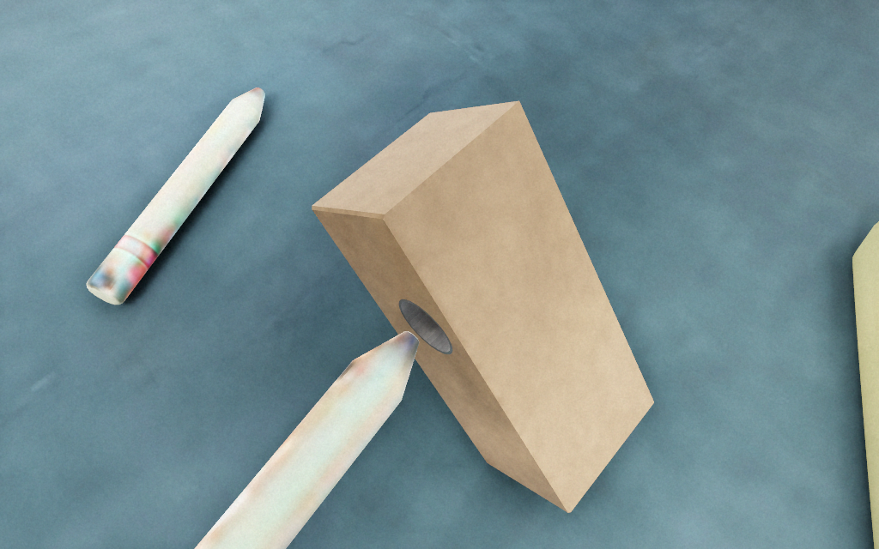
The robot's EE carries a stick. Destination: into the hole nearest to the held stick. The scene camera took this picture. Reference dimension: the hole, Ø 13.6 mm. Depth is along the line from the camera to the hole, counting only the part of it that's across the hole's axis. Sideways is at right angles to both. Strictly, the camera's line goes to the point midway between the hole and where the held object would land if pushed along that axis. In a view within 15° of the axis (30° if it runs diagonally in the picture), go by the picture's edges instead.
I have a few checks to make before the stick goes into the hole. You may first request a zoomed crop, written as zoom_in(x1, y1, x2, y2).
zoom_in(230, 269, 510, 549)
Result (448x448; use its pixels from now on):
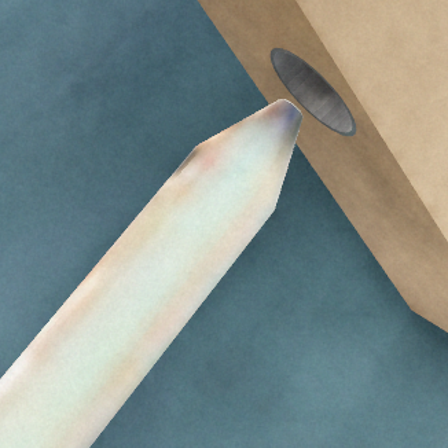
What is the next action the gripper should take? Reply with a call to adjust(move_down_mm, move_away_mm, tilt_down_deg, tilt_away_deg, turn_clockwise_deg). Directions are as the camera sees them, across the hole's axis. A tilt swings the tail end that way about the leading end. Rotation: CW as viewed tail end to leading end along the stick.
adjust(0.4, 2.6, -7, -1, 0)
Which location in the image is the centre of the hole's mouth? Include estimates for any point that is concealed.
[312, 92]
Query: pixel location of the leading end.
[292, 107]
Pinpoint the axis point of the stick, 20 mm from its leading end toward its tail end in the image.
[186, 238]
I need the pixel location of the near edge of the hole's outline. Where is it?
[324, 81]
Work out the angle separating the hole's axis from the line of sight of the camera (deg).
73
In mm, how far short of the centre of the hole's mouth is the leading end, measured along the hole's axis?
4 mm
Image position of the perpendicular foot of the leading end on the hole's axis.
[290, 113]
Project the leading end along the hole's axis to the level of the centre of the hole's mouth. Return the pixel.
[314, 85]
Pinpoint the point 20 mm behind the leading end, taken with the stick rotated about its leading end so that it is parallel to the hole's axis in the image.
[172, 224]
